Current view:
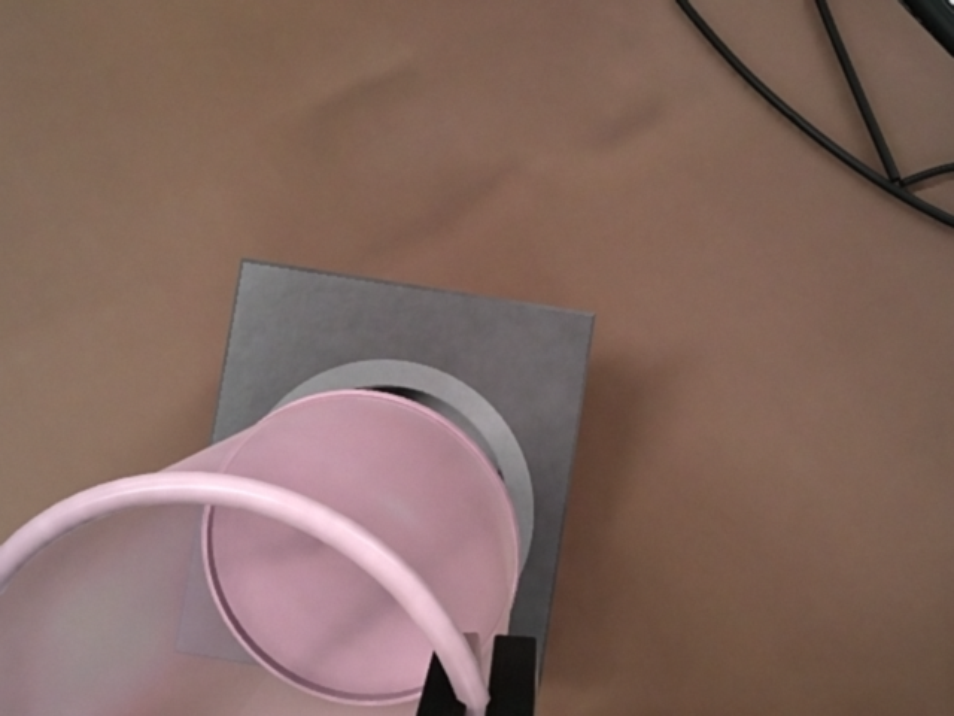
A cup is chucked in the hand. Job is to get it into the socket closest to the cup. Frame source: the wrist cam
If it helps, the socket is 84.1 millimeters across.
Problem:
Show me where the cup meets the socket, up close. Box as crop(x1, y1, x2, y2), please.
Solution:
crop(110, 186, 640, 716)
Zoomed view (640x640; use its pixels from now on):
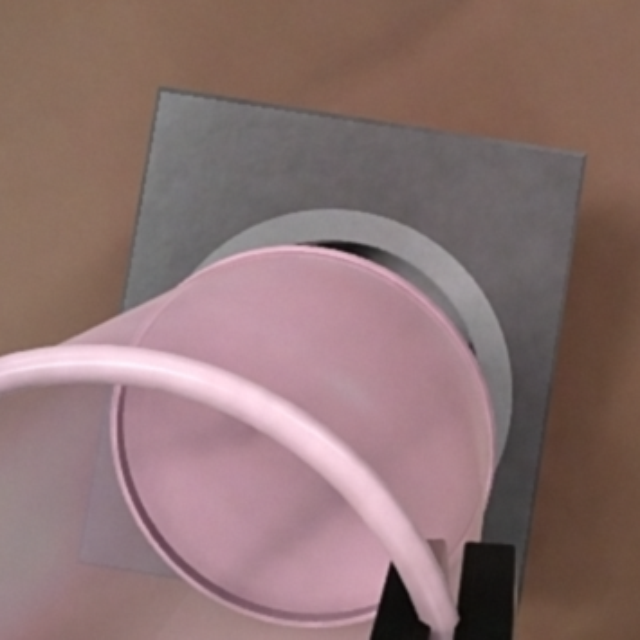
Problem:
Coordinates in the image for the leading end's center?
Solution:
(302, 436)
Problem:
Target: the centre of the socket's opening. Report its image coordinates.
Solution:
(329, 392)
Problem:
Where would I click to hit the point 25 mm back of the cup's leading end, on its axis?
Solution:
(270, 482)
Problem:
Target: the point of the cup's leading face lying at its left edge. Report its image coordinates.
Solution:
(116, 427)
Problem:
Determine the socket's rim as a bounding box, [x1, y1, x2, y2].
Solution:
[179, 241, 480, 545]
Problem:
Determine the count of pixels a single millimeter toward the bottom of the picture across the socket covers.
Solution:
3.6
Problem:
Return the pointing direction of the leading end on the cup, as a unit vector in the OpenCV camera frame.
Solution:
[0.12, -0.14, 0.98]
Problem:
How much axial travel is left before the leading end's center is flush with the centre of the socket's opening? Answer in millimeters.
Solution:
Can't tell exactly when looking along the axis: probably 51 to 83 mm. A side view would settle it.
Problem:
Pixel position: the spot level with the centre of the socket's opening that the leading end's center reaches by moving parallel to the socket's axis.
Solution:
(334, 397)
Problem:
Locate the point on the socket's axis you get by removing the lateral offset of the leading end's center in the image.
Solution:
(297, 429)
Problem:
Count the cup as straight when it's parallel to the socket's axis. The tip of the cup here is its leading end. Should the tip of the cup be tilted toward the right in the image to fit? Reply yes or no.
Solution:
no
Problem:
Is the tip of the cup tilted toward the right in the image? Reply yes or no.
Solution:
yes
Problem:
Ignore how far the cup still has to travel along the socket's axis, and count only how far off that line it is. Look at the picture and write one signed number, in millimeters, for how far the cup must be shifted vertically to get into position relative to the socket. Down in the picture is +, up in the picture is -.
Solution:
-1.4 mm
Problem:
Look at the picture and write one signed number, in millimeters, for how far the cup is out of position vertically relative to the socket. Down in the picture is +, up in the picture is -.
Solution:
+1.4 mm
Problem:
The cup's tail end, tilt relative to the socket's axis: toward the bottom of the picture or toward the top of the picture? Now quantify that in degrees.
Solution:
11° down
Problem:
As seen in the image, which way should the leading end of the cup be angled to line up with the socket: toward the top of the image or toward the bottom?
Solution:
bottom
